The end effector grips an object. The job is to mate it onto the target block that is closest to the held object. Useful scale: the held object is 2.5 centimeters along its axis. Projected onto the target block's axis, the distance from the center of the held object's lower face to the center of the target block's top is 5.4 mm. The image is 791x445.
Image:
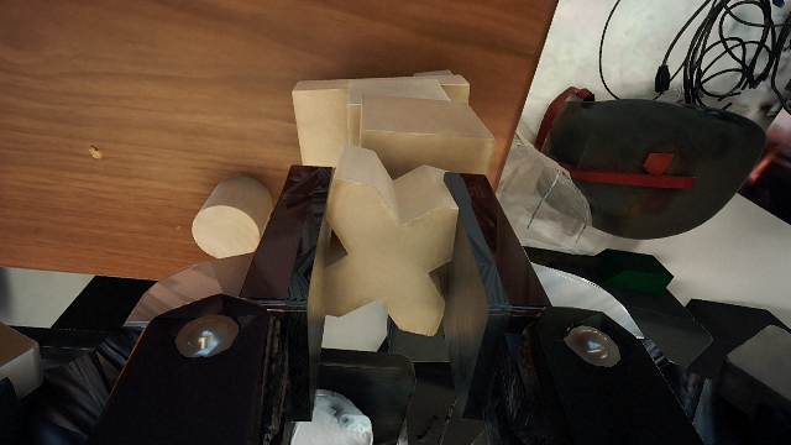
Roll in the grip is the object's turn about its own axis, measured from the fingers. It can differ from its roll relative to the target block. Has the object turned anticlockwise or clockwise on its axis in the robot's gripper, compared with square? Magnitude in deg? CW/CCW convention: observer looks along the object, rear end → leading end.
Clockwise, 12°

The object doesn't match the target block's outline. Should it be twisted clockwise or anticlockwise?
anticlockwise

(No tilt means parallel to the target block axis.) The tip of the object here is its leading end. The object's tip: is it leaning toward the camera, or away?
away

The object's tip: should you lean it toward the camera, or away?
toward

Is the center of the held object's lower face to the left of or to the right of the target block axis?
Left

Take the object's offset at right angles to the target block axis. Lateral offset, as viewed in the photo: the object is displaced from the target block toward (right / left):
Left
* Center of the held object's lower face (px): [383, 209]
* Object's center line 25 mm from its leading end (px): [388, 264]
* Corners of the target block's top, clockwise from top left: [360, 128], [498, 138], [472, 249], [354, 244]
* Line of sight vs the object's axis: 21°
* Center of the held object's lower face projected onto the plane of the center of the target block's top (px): [382, 198]
